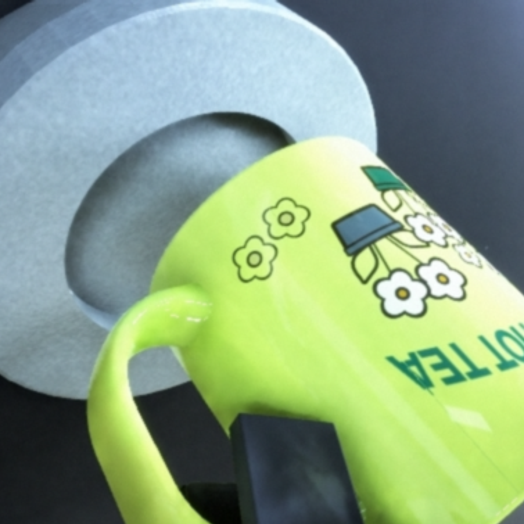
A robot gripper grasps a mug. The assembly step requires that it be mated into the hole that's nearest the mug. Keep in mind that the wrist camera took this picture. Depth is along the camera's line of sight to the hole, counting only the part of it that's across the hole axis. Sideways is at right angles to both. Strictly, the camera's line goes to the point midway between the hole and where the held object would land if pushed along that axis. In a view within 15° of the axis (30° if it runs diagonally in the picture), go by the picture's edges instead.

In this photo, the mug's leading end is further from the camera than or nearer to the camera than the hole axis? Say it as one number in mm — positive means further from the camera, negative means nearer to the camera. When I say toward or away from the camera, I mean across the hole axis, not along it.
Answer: -0.1
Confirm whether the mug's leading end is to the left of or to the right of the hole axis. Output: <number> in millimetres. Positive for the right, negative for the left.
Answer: 14.3
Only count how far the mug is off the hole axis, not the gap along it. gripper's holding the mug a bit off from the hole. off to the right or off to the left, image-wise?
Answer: to the right
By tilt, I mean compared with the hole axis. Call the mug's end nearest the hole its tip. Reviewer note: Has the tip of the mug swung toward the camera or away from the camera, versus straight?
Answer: The tip has swung 12° toward the camera.
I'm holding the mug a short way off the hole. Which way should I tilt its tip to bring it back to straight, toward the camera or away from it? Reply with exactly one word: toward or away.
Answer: away
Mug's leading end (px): x=269, y=244
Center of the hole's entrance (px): x=202, y=236
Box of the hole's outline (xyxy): [64, 112, 311, 336]
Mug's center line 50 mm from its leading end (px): x=373, y=367
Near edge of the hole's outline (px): x=122, y=153
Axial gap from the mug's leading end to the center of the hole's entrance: 21.3 mm
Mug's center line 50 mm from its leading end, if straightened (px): x=371, y=352
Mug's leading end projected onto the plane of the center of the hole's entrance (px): x=235, y=207
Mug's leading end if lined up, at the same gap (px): x=234, y=274
